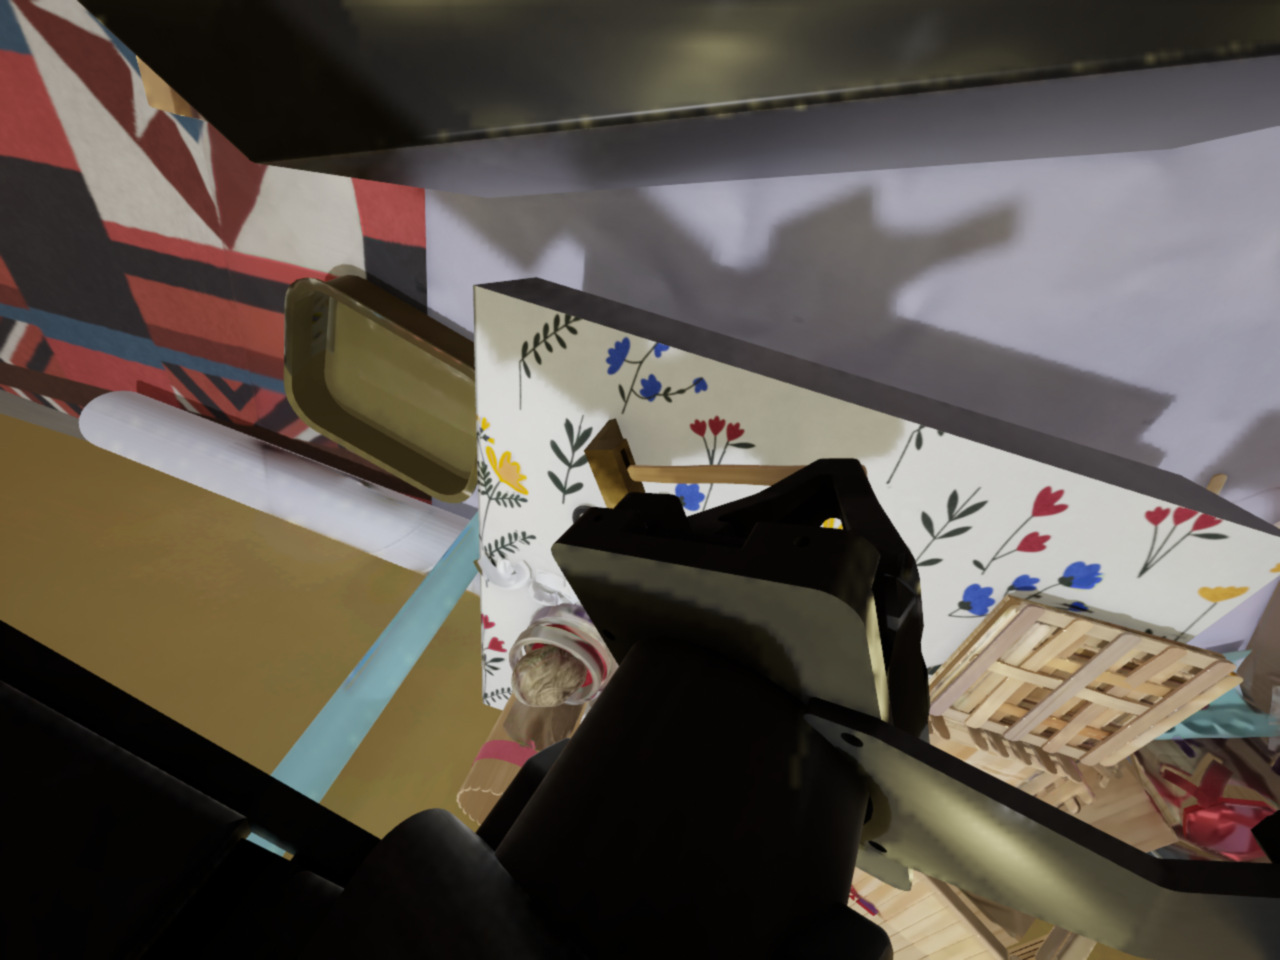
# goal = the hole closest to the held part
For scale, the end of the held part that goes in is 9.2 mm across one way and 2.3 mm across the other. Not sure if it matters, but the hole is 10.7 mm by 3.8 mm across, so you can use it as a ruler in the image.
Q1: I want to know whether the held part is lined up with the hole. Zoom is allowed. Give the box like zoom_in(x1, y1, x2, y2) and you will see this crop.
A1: zoom_in(590, 420, 690, 520)
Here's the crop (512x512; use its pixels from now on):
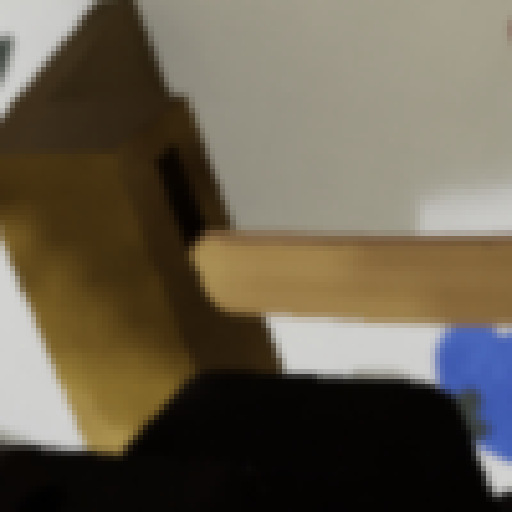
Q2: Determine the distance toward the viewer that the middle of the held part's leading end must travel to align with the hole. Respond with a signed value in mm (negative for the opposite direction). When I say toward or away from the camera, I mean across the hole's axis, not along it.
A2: -2.0
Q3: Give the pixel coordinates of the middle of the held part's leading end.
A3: (205, 272)
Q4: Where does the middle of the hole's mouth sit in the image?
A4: (181, 197)
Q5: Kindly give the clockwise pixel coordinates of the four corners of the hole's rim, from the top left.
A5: (154, 160), (175, 143), (208, 233), (187, 251)
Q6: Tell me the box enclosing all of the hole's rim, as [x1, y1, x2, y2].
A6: [154, 143, 208, 251]
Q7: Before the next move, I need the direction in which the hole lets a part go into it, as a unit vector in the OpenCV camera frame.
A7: [-0.76, -0.02, 0.64]
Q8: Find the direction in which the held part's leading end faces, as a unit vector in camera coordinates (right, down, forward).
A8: [-0.77, -0.02, 0.64]
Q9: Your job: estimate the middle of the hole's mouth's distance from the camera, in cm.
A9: 23.2 cm
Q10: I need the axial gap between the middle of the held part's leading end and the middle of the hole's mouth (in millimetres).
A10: 5.1 mm
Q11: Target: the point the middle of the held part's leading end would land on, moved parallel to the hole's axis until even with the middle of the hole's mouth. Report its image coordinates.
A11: (169, 272)
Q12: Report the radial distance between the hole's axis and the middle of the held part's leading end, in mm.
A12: 8.0 mm
